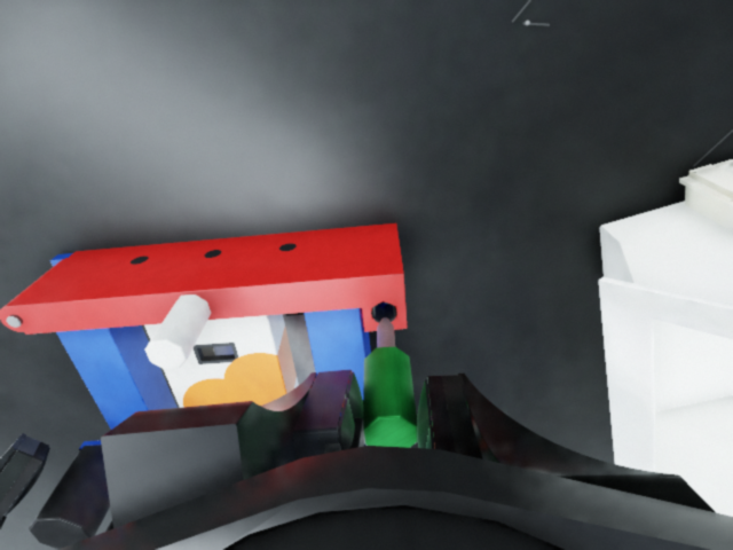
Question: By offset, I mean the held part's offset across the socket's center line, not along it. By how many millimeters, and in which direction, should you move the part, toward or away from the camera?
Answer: 1.7 mm toward the camera
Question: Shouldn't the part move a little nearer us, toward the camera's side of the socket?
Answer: Yes
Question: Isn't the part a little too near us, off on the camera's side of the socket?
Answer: No
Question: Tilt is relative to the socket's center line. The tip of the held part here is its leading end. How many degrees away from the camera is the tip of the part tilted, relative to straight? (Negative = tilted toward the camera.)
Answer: 2.7°
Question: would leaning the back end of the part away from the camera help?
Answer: yes
